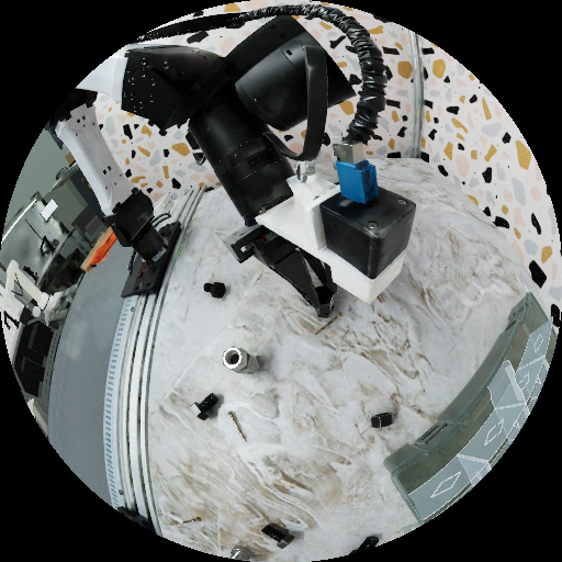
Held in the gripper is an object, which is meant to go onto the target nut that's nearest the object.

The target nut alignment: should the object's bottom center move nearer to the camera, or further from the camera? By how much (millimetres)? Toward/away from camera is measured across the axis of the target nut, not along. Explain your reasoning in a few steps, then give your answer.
Bottom at (322, 299), target nut at (322, 300)
Gap along the axis ≈ 2.5 mm
Pushed straight on, it lands at (322, 300)
Its miss has a component of 0.5 px nearer to the camera
Scale that way ≈ 0.81 px/mm
Offset = 0.5 / 0.81 = 0.6 mm
Final answer: further, 0.6 mm
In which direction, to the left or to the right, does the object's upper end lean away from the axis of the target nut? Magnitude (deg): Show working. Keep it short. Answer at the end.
Bottom at (322, 299)
10 mm back along its center line: (322, 295)
If it were straight, that would be at (322, 295)
The difference has a component of 0.2 px to the right
At about 0.96 px/mm, that's 0.2 / 0.96 = 0.2 mm
Its upper end leans asin(0.2 / 10) = 1° that way, so its bottom points to the left
Final answer: right, 1°
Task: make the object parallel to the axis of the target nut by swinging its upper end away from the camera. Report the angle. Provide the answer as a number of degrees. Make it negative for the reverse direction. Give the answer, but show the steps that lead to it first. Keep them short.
If it were straight, the object would be seen about 29° from end-on
It's seen about 25° from end-on
Its upper end leans 29 - 25 = 4° nearer to the camera, so its bottom points further from the camera
Final answer: 4
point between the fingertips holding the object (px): (323, 297)
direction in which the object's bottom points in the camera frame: [0.19, 0.51, 0.84]
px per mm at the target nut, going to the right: 0.9
